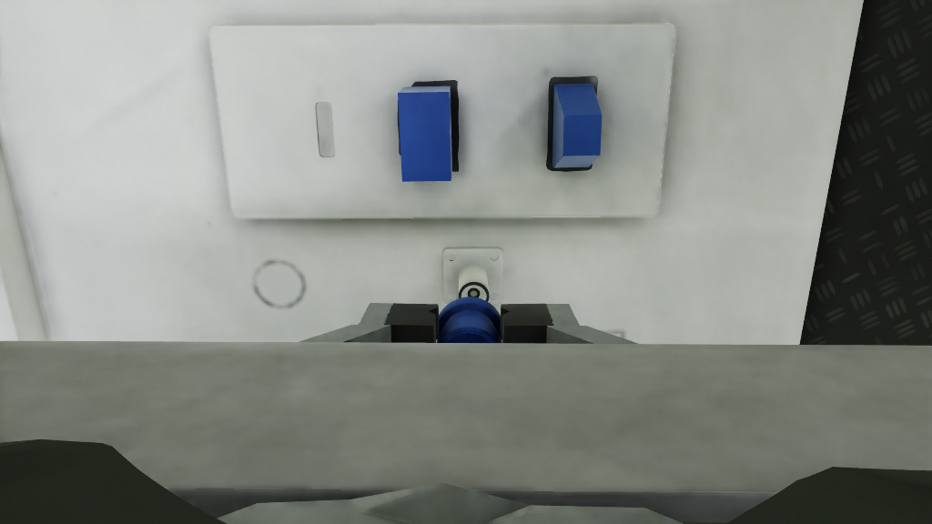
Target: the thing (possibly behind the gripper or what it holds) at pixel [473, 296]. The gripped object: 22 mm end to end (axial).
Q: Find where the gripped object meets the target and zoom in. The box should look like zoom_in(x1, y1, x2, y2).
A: zoom_in(380, 200, 590, 410)
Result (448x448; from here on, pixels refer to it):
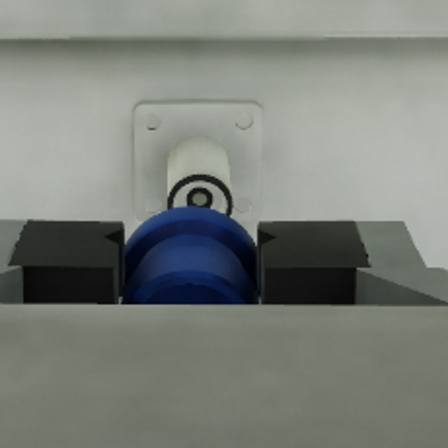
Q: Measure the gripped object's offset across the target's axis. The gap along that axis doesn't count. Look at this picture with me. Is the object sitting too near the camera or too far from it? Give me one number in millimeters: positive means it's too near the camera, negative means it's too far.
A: +6.6 mm
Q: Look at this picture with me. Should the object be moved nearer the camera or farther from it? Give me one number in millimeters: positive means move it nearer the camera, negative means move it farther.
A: -6.6 mm
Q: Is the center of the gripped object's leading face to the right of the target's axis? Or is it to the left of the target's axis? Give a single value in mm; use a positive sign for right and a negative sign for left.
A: -1.3
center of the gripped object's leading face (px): (190, 269)
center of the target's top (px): (199, 206)
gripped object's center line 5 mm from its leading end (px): (190, 290)
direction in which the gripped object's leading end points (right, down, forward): [0.01, -0.33, 0.94]
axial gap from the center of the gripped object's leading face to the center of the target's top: 32.6 mm
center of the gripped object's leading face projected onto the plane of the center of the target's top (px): (187, 158)
